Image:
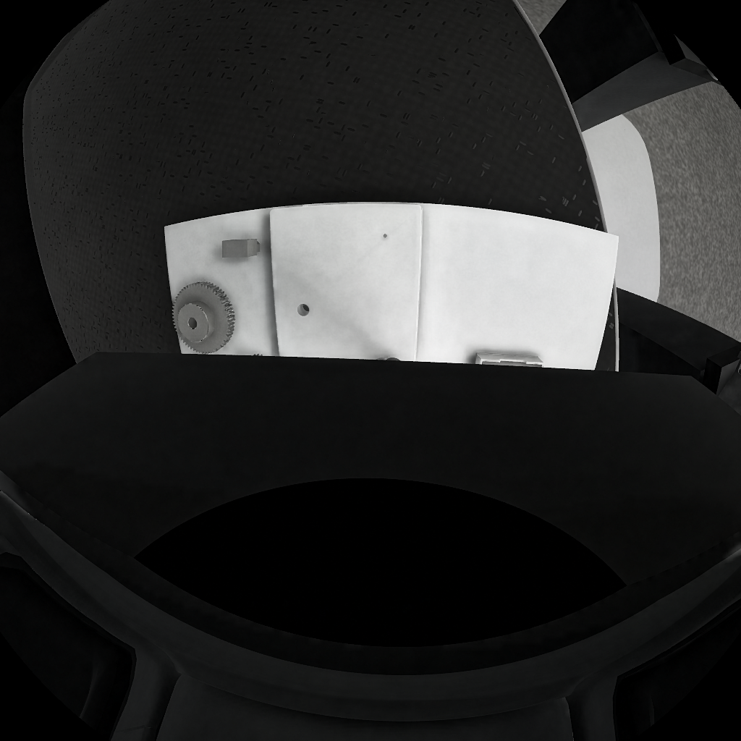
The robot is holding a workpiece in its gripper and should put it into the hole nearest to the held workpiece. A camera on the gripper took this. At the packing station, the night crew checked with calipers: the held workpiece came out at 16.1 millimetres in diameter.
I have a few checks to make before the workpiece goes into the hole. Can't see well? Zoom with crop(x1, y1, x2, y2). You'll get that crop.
crop(340, 300, 440, 400)
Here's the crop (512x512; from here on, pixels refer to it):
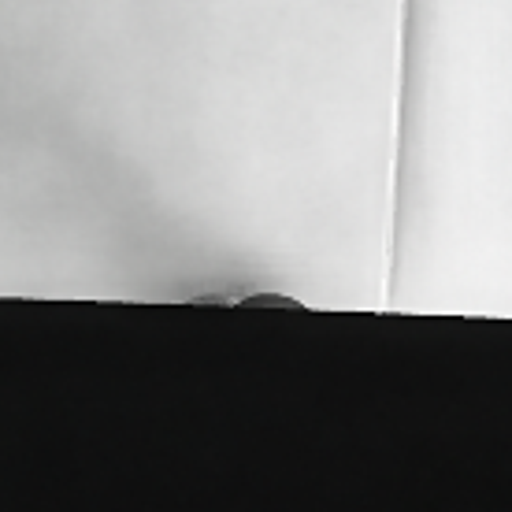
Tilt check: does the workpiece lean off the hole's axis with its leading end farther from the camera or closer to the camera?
Farther
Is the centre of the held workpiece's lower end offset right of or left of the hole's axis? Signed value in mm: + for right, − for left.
7.5
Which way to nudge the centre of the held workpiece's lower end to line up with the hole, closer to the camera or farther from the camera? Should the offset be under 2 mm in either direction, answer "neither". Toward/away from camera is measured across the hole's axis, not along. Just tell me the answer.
Farther
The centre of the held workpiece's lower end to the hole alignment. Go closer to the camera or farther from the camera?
Farther
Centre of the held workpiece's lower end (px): [269, 347]
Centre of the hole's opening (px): [216, 348]
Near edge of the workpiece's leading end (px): [275, 293]
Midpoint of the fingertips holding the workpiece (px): [266, 424]
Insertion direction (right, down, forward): [0.10, -0.41, 0.90]
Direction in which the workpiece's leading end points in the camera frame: [0.08, -0.28, 0.96]
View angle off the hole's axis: 24.4°
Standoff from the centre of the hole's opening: 5.7 mm
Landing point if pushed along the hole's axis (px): [270, 331]
